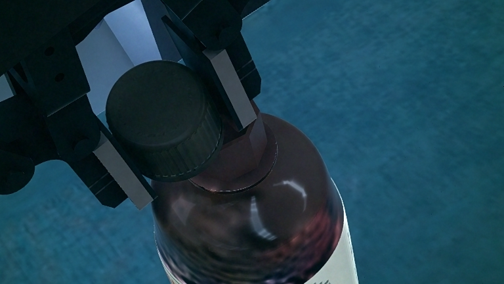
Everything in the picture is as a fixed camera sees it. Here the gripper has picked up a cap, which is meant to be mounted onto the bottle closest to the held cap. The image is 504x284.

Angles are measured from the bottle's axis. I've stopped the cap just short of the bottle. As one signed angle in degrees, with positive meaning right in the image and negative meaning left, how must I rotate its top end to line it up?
5°

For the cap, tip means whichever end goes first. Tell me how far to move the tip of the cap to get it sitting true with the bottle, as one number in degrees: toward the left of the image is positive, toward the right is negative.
5°

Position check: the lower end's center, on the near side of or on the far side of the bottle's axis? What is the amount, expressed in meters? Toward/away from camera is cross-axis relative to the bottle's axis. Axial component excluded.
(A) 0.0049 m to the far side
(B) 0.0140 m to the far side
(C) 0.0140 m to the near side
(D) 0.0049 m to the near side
D

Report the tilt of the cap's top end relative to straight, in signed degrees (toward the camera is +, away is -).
+7°

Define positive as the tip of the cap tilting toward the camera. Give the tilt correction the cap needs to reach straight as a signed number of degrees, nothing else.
7
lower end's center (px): (173, 135)
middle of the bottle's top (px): (217, 116)
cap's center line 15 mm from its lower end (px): (159, 111)
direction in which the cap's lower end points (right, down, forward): [0.20, 0.45, 0.87]
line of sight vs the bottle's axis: 38 degrees
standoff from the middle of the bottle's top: 0.0044 m
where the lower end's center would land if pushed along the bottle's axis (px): (176, 144)
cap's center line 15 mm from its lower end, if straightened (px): (161, 105)
